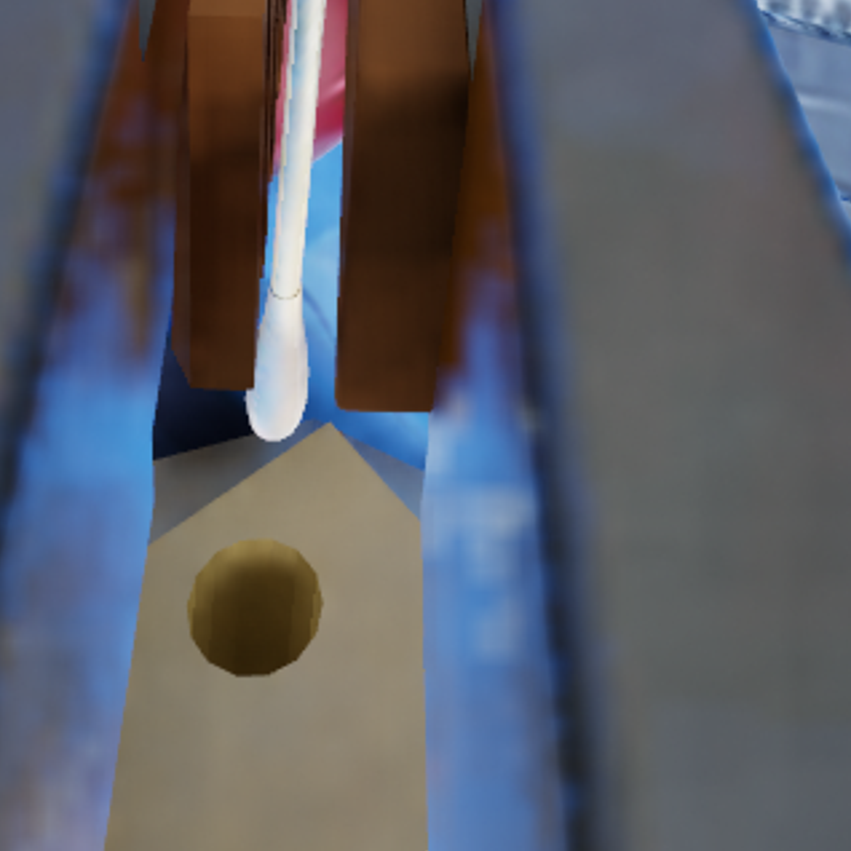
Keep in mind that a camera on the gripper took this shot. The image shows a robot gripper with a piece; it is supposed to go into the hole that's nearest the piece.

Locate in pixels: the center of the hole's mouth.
(255, 604)
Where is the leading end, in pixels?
(273, 425)
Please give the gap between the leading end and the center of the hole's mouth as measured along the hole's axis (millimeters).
15.9 mm
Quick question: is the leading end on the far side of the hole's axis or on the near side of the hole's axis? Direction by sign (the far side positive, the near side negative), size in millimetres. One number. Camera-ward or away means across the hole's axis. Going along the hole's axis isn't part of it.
1.7
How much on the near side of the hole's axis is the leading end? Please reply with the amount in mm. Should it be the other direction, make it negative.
-1.7
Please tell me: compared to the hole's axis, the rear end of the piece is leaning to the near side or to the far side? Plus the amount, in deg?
near side, 7 deg
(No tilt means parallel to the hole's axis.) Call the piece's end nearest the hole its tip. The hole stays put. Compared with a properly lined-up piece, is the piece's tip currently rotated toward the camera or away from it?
The tip is rotated 7° away from the camera.
